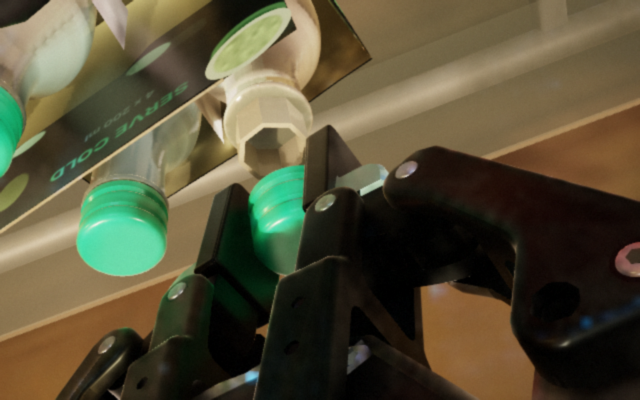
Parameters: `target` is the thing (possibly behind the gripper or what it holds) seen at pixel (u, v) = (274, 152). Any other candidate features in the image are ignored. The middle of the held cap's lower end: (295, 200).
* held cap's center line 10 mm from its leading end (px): (301, 227)
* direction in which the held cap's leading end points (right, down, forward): [-0.17, -0.70, 0.69]
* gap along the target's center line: 14.0 mm
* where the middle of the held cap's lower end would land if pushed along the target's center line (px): (288, 168)
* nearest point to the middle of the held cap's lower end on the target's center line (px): (280, 183)
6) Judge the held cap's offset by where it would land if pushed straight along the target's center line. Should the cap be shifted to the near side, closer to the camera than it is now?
Yes
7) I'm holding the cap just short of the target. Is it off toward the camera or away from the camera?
It's off away from the camera.
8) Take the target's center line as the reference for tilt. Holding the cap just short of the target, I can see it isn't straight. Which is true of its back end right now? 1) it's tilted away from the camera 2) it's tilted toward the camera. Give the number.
1
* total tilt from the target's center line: 5°
